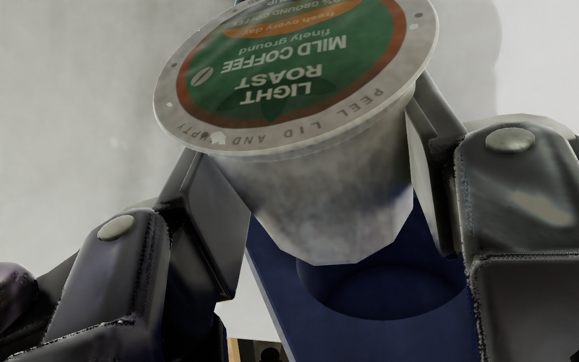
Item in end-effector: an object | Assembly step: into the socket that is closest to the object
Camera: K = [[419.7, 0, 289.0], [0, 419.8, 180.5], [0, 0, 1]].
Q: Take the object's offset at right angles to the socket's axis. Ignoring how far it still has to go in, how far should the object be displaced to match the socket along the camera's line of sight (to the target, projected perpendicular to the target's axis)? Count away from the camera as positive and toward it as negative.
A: -8 mm

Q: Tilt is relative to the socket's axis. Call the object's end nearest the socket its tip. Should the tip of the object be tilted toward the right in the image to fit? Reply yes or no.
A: no

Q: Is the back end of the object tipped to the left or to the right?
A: left

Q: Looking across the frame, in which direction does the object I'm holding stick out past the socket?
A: To the left.

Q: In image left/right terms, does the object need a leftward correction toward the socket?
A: No

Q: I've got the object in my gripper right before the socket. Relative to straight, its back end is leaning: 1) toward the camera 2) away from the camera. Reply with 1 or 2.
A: 1

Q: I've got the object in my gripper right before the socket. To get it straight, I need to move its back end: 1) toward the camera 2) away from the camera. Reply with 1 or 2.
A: 2

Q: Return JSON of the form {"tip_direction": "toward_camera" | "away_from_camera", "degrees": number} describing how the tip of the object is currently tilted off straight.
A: {"tip_direction": "away_from_camera", "degrees": 15}
